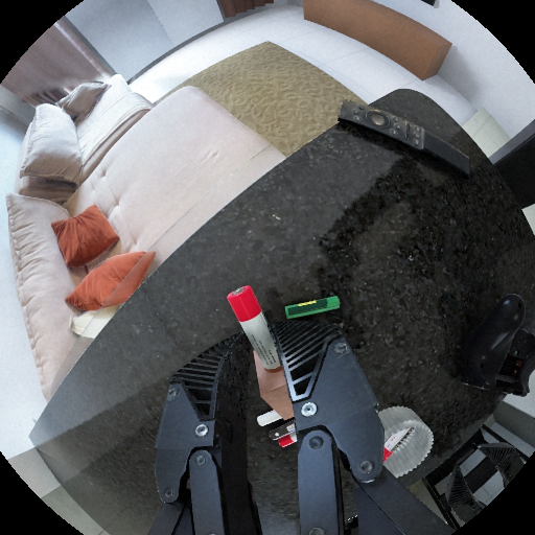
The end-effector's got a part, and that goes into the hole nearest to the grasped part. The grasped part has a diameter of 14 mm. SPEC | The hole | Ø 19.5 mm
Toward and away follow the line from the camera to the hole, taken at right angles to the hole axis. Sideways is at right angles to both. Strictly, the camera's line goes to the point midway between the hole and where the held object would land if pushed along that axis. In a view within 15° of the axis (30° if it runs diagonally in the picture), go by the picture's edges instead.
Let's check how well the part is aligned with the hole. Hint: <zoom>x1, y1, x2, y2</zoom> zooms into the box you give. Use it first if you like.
<zoom>210, 300, 320, 410</zoom>
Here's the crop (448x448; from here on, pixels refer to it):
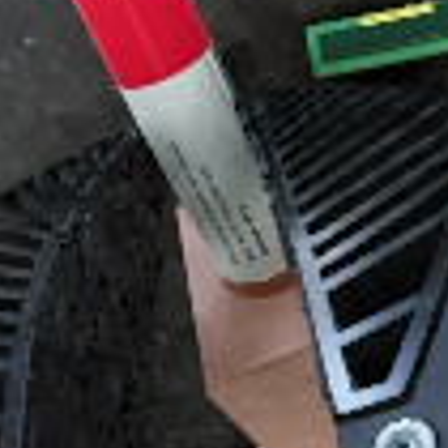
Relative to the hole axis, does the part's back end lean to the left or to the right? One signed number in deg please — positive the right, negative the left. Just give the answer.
+6
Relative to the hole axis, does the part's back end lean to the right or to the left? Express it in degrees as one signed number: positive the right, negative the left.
+6
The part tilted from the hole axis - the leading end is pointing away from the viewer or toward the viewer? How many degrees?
Toward, 8°
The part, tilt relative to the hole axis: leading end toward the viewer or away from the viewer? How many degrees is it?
Toward, 8°
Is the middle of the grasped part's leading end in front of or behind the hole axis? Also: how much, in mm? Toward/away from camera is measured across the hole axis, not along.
In front, 1 mm
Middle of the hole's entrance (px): [275, 247]
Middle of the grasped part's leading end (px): [263, 252]
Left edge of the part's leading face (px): [222, 275]
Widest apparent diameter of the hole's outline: 129 px
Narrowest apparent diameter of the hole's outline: 84 px
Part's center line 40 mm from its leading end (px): [145, 26]
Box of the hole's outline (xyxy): [217, 198, 334, 298]
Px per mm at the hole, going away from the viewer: 4.3
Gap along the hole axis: 2 mm
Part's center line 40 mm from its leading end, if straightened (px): [125, 56]
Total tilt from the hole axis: 10°
